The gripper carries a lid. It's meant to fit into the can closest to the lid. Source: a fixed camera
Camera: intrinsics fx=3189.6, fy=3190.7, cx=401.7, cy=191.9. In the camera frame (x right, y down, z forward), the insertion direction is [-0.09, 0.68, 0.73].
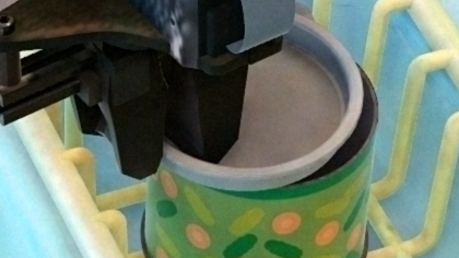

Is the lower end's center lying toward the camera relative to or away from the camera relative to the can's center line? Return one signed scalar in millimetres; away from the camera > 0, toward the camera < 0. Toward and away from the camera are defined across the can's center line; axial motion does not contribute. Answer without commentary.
-8.4
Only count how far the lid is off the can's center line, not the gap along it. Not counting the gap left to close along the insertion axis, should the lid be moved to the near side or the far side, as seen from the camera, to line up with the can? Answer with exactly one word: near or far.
far
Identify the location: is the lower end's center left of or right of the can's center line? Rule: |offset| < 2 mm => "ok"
left
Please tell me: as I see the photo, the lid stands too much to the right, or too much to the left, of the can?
Too much to the left
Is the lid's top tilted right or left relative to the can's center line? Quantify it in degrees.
0°
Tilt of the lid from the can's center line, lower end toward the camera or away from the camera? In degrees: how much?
away, 1°
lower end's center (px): x=241, y=112
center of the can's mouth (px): x=264, y=105
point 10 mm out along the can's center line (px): x=266, y=80
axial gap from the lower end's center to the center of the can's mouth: 5.2 mm
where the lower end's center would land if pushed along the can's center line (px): x=240, y=125
